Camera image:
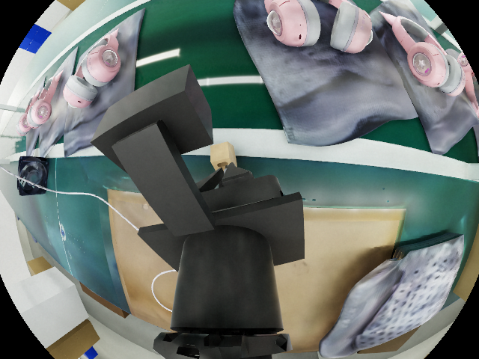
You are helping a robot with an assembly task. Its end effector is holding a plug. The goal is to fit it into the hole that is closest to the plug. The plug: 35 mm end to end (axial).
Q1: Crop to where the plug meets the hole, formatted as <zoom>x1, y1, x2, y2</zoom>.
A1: <zoom>180, 100, 280, 200</zoom>
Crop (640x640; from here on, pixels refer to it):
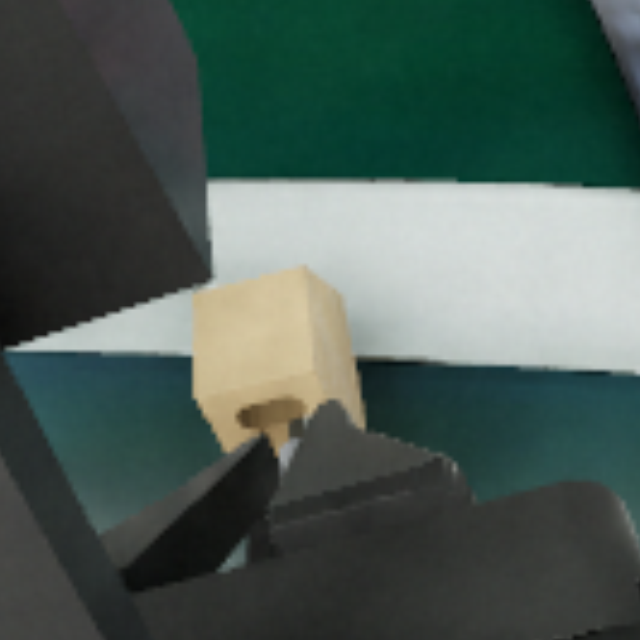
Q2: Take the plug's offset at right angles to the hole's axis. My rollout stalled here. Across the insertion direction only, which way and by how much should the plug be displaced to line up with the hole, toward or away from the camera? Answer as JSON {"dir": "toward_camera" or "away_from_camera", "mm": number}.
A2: {"dir": "away_from_camera", "mm": 3}
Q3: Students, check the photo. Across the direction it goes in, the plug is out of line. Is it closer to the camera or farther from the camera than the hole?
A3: Closer
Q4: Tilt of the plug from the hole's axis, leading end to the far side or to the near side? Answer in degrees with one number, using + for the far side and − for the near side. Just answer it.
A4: 7
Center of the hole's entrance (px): (271, 413)
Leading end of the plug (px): (309, 420)
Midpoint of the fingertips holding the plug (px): (306, 450)
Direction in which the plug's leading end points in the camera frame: [-0.11, -0.76, 0.64]
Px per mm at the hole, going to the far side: 3.4
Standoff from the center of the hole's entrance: 5 mm
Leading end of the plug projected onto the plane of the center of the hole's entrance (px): (308, 400)
